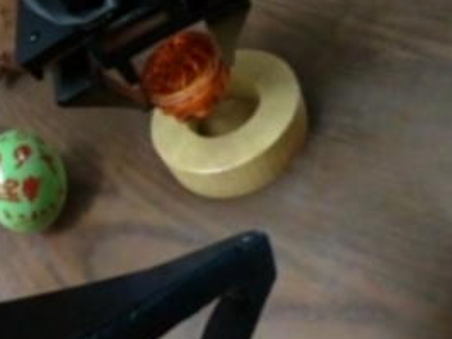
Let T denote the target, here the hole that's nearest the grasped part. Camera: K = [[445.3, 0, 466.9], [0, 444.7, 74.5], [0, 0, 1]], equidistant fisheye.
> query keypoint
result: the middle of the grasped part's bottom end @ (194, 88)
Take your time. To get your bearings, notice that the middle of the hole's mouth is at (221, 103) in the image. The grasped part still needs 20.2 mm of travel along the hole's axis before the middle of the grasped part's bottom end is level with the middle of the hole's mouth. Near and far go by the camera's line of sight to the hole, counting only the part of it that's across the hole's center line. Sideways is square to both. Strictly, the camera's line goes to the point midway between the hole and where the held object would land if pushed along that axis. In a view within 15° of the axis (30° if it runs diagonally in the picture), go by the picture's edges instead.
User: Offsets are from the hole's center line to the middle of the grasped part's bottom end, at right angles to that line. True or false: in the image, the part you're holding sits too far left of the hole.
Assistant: True
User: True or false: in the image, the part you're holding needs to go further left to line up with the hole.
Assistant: False
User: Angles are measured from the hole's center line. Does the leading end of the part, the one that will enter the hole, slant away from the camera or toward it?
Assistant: away
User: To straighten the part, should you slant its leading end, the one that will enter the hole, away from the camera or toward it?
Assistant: toward
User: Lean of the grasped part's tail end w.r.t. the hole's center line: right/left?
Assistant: left
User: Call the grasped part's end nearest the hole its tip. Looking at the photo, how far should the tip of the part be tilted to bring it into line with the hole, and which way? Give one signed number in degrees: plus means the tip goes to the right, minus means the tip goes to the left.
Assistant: -6°
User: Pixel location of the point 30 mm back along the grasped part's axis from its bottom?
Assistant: (172, 54)
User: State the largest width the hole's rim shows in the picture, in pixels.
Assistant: 83 px
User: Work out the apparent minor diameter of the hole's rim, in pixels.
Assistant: 57 px
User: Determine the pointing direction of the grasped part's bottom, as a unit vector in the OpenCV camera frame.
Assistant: [-0.03, 0.62, 0.78]
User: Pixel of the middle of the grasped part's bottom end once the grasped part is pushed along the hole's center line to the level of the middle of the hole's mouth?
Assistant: (206, 110)
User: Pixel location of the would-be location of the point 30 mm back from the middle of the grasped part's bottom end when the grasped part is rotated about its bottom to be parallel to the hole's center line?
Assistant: (176, 49)
